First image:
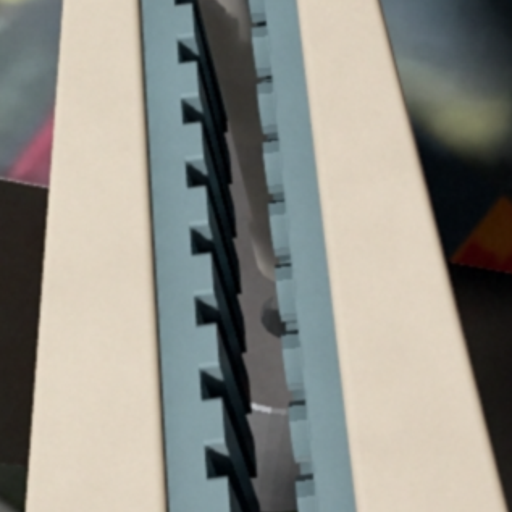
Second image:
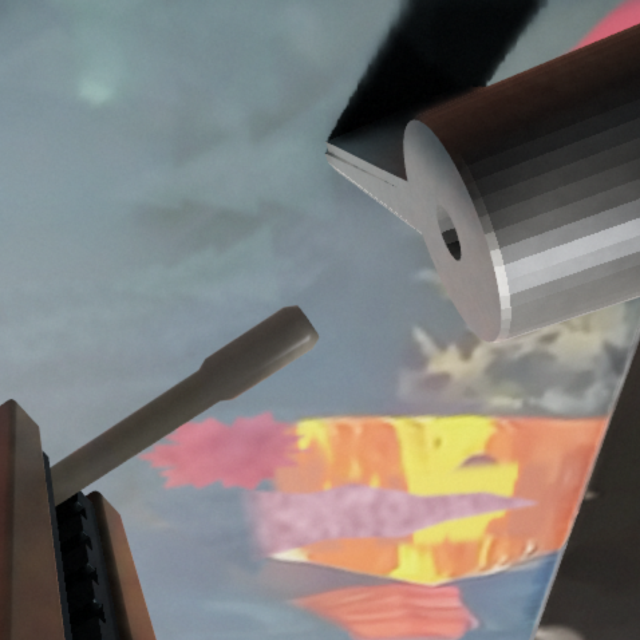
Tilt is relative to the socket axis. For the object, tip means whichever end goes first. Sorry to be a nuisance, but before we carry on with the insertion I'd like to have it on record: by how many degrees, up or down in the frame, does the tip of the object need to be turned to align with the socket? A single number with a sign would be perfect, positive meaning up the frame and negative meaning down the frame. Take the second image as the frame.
-14.1°

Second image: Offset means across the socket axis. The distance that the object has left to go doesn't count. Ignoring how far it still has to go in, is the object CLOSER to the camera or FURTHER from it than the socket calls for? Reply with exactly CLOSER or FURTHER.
CLOSER

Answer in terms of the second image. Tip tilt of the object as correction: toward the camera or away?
As correction, the tip should be tilted 1.8° toward the camera.

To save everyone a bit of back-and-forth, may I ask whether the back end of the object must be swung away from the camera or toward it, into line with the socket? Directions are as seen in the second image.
Away

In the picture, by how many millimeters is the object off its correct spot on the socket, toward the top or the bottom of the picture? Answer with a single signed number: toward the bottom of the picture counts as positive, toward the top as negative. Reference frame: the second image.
+3.0 mm
